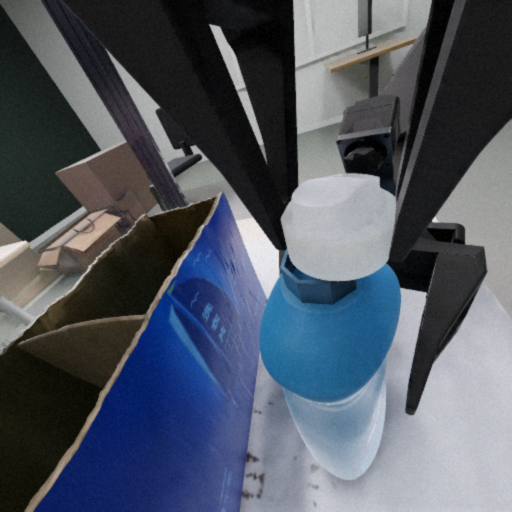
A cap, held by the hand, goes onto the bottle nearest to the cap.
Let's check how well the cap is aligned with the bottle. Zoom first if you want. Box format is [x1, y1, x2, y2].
[230, 130, 450, 350]
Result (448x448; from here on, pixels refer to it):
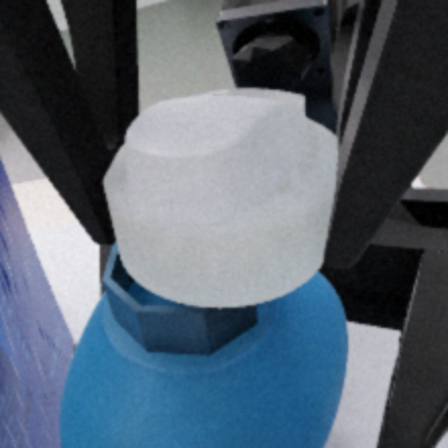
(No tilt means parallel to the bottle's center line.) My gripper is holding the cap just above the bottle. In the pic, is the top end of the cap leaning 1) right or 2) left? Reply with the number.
1
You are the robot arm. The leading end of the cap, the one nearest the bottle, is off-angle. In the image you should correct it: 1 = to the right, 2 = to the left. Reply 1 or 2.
1
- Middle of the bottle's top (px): (177, 258)
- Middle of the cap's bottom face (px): (215, 234)
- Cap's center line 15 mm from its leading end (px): (214, 152)
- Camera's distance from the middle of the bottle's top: 8.2 cm
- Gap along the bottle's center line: 0.42 cm
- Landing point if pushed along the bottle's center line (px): (217, 254)
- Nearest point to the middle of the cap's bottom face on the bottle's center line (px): (173, 239)
